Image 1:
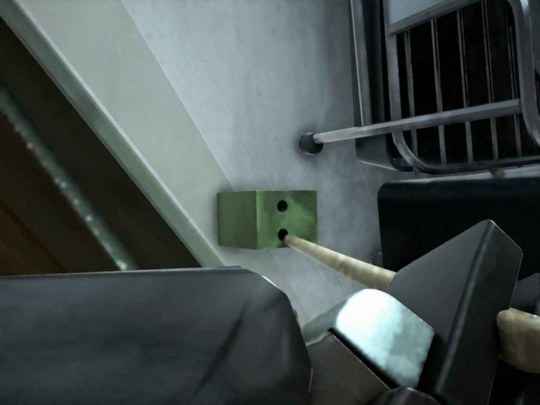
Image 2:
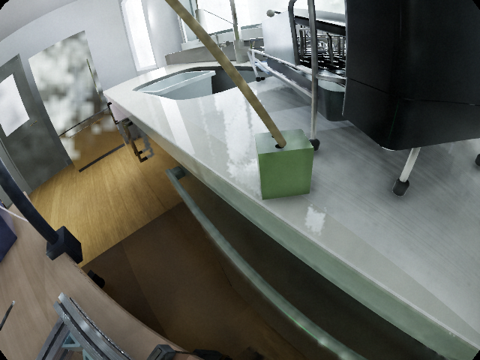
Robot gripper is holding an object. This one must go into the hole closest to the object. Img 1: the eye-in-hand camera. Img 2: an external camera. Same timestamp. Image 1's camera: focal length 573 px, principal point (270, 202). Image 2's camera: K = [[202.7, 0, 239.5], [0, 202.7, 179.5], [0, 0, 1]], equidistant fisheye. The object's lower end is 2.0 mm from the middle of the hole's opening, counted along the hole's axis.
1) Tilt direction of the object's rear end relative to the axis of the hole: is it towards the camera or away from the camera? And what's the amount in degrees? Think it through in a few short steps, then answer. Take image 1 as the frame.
Leading end at (288, 239)
50 mm back along its center line: (302, 245)
If it were straight, that would be at (350, 244)
The difference has a component of 39.6 px towards the camera
At about 1.76 px/mm, that's 39.6 / 1.76 = 22.5 mm
Its rear end leans asin(22.5 / 50) = 27° that way, so its leading end points away from the camera
So: Towards, 27°
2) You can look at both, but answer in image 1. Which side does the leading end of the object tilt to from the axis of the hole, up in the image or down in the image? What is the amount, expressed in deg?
Up, 2°
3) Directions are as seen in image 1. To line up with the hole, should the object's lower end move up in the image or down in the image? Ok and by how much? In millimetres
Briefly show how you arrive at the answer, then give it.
Leading end at (288, 239), hole at (283, 234)
Gap along the axis ≈ 2.0 mm
Pushed straight in, it lands at (286, 239)
Its miss has a component of 4.6 px down in the image
Scale that way ≈ 1.88 px/mm
Offset = 4.6 / 1.88 = 2.4 mm
So: Up, 2.4 mm
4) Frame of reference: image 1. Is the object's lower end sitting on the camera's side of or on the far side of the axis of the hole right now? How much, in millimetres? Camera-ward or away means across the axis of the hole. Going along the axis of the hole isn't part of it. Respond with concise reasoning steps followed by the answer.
Image 1: leading end at (288, 239), hole at (283, 234)
Image 2: leading end at (283, 145), hole at (279, 146)
Let g be the gap along the axis, d the offset away from image 1's camera, and s the offset downward in image 1
s ≈ 2.4 mm
In image 1 it looks 3.3 mm out along the axis: 0.55 g + 0.83 d - 0.01 s = 3.3
In image 2 it looks 0.5 mm out along the axis: 0.86 g + 0.04 d - 0.51 s = 0.5
Solving: g = 1.9 mm, d = 2.8 mm
So: Far side, 2.8 mm
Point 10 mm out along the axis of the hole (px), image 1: (293, 235)
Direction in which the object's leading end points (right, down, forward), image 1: [-0.09, 0.01, 1.00]
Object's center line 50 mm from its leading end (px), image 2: (242, 85)
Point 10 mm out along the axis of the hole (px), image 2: (279, 133)
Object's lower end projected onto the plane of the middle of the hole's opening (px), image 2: (283, 147)
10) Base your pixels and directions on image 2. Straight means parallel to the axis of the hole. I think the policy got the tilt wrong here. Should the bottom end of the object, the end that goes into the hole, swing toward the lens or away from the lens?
toward
